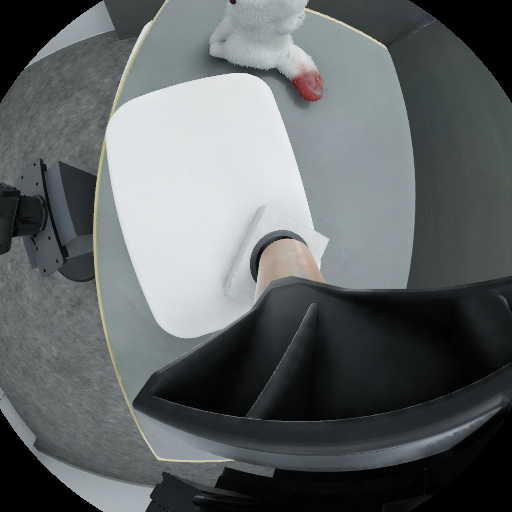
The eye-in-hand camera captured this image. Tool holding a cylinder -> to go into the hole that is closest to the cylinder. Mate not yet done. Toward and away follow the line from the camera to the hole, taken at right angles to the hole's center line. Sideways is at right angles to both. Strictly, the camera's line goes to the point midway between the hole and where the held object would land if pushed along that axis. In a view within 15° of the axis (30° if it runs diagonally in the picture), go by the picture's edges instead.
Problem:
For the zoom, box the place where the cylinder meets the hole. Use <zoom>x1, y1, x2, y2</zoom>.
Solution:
<zoom>210, 210, 330, 330</zoom>
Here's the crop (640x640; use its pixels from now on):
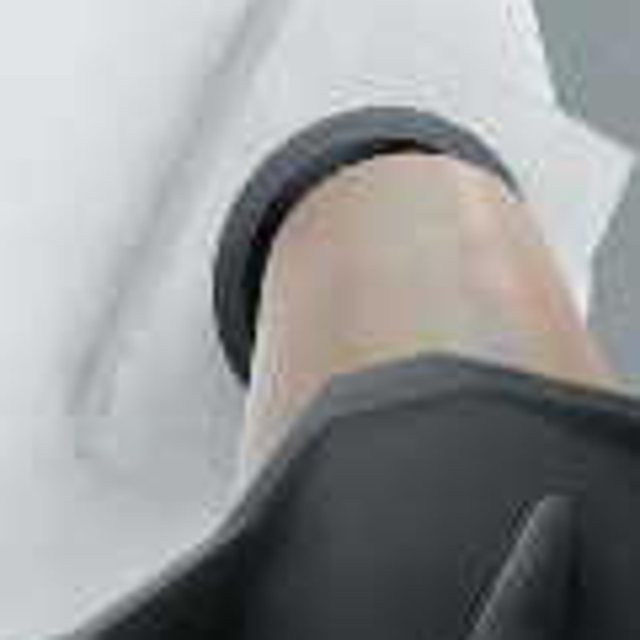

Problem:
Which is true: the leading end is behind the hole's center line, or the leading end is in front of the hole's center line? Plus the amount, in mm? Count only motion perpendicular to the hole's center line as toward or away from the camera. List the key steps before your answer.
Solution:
Leading end at (410, 291), hole at (384, 281)
Gap along the axis ≈ 10.5 mm
Pushed straight in, it lands at (386, 279)
Its miss has a component of 0.6 px away from the viewer
Scale that way ≈ 5.76 px/mm
Offset = 0.6 / 5.76 = 0.1 mm
Answer: behind, 0.1 mm

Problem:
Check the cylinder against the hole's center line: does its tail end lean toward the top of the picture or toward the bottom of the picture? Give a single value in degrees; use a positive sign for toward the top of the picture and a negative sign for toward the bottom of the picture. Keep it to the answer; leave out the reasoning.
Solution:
-20

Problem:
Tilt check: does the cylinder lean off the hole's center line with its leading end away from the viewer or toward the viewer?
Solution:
away

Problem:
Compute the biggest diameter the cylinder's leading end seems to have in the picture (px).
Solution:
289 px

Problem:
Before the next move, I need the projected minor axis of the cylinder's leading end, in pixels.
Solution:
262 px

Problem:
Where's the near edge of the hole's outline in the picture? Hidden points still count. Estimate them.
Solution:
(261, 217)

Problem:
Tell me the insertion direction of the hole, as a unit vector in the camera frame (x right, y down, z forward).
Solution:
[-0.22, -0.15, 0.96]

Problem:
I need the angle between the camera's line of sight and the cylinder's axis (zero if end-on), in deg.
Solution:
25 degrees

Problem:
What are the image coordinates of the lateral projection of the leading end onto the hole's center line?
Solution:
(407, 294)
